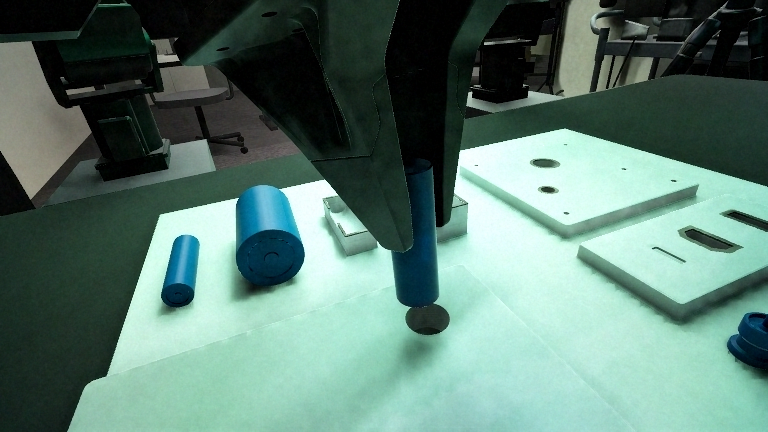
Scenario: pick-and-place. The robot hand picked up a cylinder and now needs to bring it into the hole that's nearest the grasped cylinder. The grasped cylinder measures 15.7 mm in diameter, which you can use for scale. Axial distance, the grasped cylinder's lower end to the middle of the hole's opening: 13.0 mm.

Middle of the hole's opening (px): (427, 317)
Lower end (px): (417, 294)
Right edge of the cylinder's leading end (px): (439, 293)
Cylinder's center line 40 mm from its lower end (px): (408, 192)
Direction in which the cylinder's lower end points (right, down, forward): [0.11, 0.90, 0.43]
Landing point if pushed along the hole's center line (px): (418, 320)
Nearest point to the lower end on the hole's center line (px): (426, 291)
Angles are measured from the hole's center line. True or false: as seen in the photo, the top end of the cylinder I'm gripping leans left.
True
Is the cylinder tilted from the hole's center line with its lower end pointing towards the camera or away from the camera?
Towards
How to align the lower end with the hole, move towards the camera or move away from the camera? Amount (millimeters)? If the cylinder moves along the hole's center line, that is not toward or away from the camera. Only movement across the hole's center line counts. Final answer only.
Away, 1 mm
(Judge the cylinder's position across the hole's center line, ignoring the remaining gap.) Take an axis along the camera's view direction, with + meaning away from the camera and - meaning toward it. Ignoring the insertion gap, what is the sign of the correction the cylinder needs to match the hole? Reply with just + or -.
+
